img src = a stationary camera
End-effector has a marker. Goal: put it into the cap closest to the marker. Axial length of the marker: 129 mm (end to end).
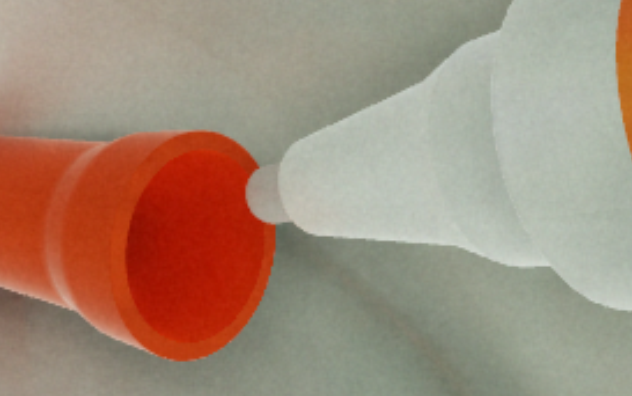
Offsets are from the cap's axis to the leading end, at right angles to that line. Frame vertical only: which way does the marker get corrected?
Toward the bottom

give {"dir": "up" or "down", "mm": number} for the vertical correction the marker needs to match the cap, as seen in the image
{"dir": "down", "mm": 3.9}

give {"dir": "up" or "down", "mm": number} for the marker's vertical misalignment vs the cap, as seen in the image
{"dir": "up", "mm": 3.9}

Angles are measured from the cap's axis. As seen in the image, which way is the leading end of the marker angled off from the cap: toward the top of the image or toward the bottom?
bottom

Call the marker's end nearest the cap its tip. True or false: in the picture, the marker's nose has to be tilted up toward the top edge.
True

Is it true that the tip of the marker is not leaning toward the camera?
Yes

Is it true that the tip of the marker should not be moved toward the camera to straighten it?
No

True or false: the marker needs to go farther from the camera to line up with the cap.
False

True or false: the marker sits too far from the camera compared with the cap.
True
